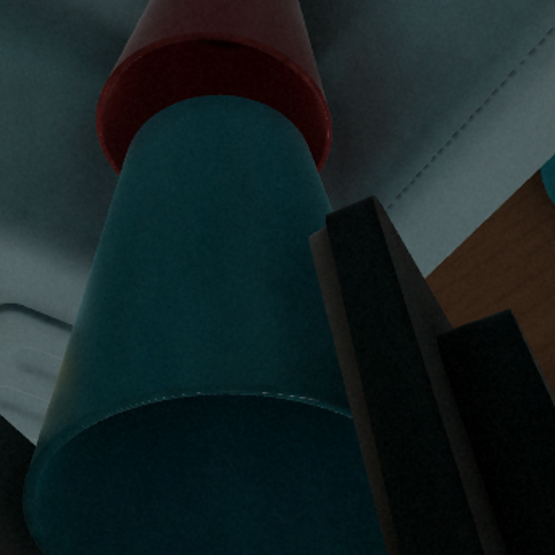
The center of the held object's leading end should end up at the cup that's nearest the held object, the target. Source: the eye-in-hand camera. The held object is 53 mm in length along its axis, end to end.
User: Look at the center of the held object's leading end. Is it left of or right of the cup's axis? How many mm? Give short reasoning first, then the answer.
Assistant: Leading end at (218, 172), cup at (211, 134)
Gap along the axis ≈ 9.2 mm
Pushed straight in, it lands at (221, 136)
Its miss has a component of 10.0 px right
Scale that way ≈ 5.69 px/mm
Offset = 10.0 / 5.69 = 1.8 mm
Answer: right, 1.8 mm
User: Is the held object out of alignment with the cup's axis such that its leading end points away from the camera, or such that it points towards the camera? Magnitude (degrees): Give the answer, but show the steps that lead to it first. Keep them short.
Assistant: If it were straight, the held object would be seen about 43° from end-on
It's seen about 40° from end-on
Its rear end leans 43 - 40 = 3° towards the camera, so its leading end points away from the camera
Answer: away, 3°
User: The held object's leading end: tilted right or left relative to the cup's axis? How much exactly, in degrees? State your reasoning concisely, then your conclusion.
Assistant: Leading end at (218, 172)
50 mm back along its center line: (228, 486)
If it were straight, that would be at (186, 496)
The difference has a component of 39.9 px right
At about 9.56 px/mm, that's 39.9 / 9.56 = 4.2 mm
Its rear end leans asin(4.2 / 50) = 5° that way, so its leading end points left
Answer: left, 5°
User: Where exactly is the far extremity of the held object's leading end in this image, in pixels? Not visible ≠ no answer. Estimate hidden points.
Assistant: (210, 241)
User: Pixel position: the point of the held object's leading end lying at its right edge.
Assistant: (312, 178)
